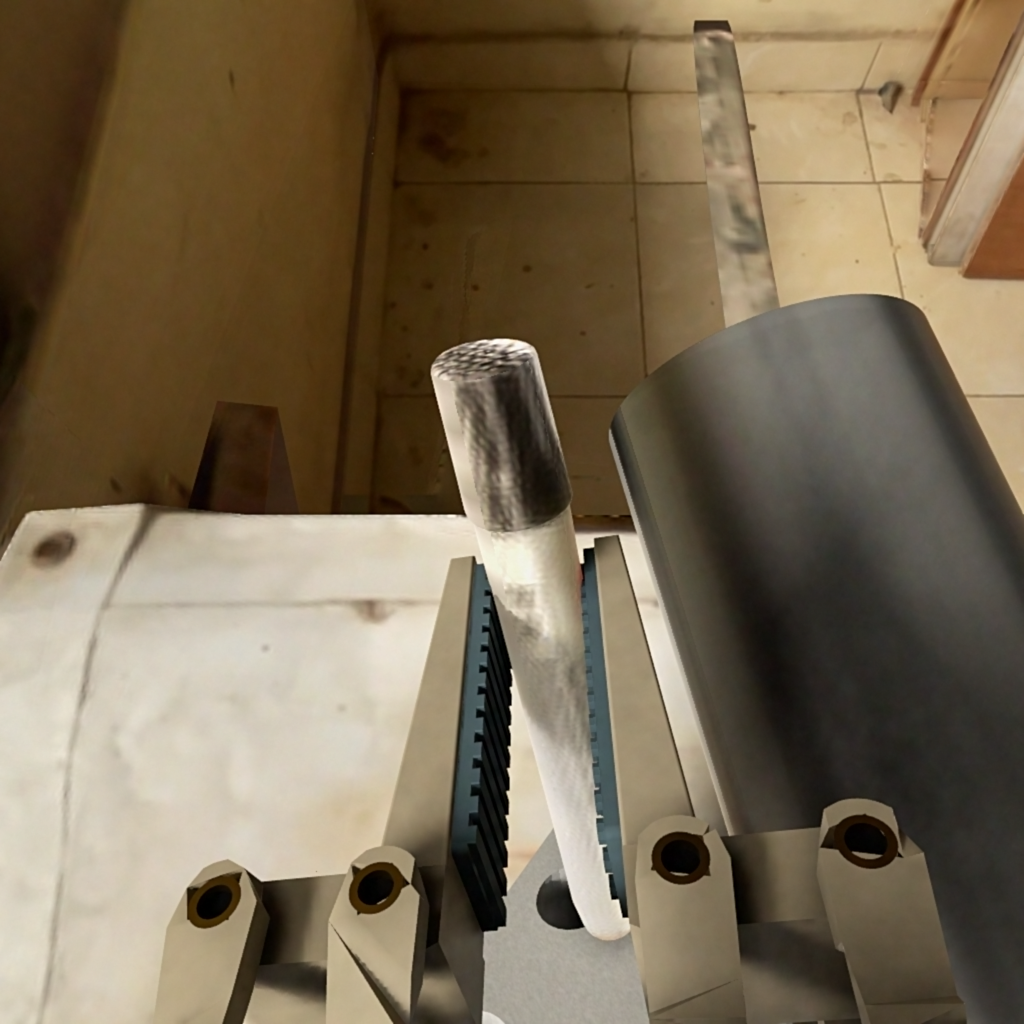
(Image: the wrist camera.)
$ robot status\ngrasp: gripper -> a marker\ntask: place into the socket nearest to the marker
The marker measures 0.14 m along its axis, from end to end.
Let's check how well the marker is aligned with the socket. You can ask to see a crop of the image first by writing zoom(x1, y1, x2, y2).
zoom(440, 630, 810, 1000)
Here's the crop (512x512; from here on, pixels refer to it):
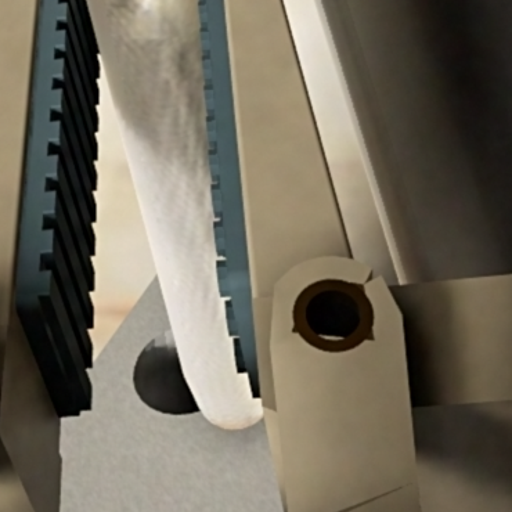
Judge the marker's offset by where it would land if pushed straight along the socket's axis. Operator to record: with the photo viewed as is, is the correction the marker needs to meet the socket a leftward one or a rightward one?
Leftward
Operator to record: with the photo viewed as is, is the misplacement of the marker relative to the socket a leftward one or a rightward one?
Rightward
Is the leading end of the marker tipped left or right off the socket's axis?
Right
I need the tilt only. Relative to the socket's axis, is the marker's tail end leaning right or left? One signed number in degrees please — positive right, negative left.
-2
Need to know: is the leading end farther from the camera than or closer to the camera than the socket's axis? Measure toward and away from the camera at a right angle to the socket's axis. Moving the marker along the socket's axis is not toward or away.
Closer
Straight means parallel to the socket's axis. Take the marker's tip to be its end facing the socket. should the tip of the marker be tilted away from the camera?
no
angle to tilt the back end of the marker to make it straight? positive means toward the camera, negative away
-9°
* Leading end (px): (234, 394)
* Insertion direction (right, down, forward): [0.16, 0.90, 0.40]
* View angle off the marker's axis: 31°
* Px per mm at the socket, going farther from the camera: 4.7
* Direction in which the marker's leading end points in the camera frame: [0.19, 0.82, 0.54]
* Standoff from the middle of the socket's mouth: 3.8 mm
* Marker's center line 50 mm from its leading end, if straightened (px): (196, 153)
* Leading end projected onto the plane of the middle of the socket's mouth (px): (237, 410)
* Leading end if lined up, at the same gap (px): (179, 353)
